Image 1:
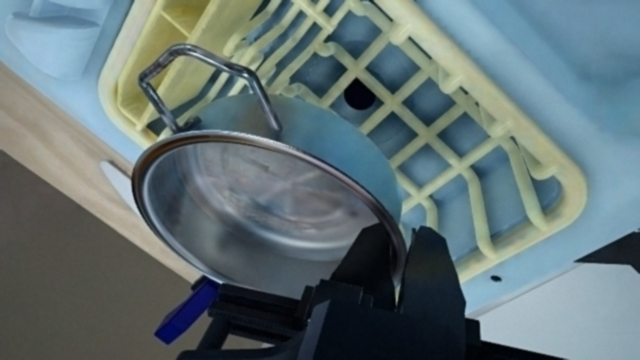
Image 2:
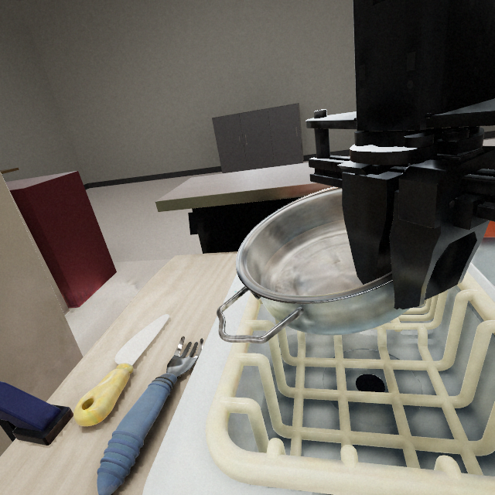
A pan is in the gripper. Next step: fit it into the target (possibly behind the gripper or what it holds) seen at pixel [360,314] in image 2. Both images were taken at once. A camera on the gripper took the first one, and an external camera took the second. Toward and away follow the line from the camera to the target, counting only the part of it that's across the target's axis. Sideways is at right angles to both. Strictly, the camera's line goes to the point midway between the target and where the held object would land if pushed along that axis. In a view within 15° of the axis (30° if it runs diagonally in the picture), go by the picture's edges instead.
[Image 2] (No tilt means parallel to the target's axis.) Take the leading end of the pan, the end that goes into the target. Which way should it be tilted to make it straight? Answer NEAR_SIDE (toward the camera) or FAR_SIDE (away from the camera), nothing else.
NEAR_SIDE

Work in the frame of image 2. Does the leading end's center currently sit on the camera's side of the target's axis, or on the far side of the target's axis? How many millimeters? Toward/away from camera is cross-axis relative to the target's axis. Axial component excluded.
Far side, 12 mm

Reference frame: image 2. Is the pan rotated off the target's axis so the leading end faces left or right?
Right
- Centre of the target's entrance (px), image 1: (336, 165)
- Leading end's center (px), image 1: (289, 180)
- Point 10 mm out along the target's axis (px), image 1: (331, 177)
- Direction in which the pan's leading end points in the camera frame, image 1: [0.26, -0.72, 0.65]
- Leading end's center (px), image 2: (340, 274)
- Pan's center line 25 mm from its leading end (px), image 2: (328, 237)
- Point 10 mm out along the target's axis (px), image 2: (360, 298)
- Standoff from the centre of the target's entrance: 18 mm
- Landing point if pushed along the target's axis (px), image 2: (341, 301)
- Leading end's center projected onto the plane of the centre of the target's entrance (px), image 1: (302, 159)

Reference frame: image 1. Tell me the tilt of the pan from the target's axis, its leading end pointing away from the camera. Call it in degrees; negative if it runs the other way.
-14

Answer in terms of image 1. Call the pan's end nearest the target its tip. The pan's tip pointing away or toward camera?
toward
